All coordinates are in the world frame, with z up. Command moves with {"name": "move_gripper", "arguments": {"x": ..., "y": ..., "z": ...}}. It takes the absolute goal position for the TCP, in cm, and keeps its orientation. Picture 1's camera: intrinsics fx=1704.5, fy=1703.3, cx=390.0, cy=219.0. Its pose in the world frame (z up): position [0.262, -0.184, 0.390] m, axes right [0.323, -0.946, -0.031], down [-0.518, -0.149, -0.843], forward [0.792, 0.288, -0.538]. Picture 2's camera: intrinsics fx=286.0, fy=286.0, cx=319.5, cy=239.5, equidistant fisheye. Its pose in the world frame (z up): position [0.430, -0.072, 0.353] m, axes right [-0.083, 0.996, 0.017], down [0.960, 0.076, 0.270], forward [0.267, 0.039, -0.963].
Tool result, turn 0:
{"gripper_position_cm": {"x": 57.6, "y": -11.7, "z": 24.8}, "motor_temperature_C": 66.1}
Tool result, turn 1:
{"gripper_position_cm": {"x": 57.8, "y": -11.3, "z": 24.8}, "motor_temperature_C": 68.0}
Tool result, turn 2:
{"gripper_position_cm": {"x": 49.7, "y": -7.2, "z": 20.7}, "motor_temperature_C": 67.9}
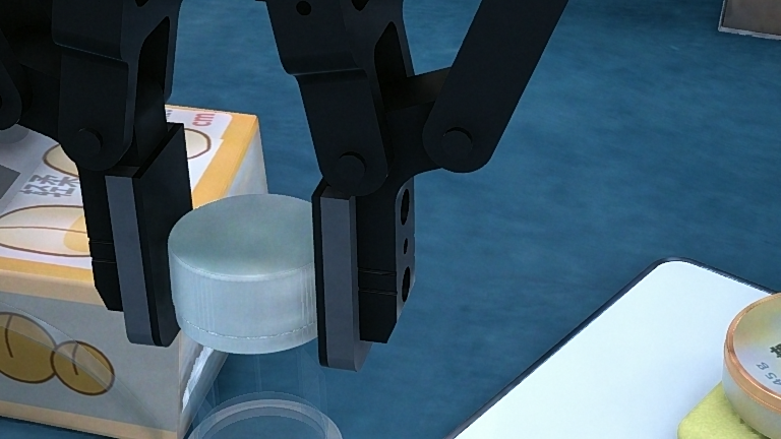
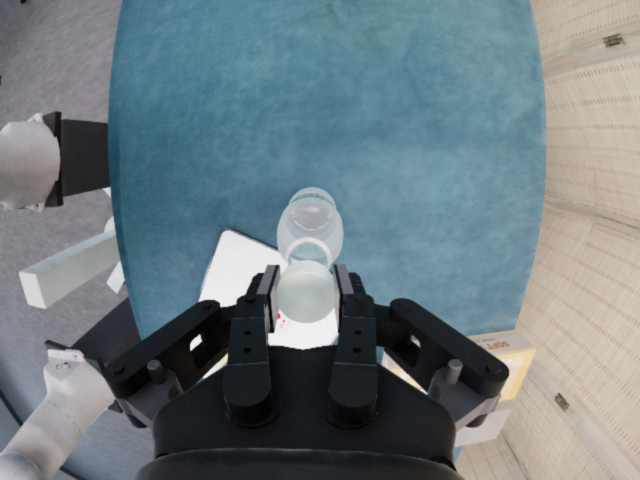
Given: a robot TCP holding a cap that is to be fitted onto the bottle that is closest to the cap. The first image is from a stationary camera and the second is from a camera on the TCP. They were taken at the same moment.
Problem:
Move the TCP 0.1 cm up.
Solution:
{"name": "move_gripper", "arguments": {"x": 49.7, "y": -7.2, "z": 20.8}}
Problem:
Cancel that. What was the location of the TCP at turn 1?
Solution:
{"x": 57.8, "y": -11.3, "z": 24.8}
